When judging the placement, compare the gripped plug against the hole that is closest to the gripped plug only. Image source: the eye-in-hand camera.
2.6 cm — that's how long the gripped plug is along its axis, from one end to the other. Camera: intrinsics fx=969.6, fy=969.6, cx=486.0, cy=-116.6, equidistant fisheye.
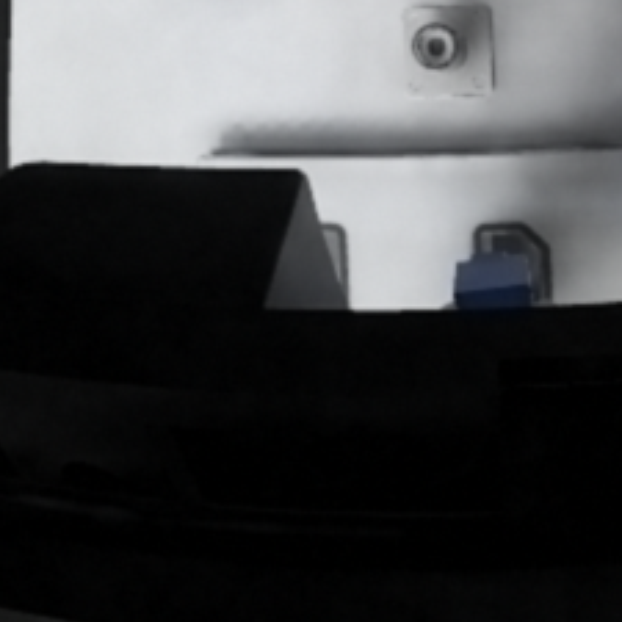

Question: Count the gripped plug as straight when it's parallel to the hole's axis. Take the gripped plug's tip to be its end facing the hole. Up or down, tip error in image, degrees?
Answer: Up 10°
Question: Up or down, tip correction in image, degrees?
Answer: Down 10°
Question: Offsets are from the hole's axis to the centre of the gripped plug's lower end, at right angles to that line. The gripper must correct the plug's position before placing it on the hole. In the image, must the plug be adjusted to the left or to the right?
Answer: To the right
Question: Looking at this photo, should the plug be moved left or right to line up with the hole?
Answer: It should be moved right.
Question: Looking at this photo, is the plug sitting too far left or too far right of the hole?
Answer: It's sitting too far left.
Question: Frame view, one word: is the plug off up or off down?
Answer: down
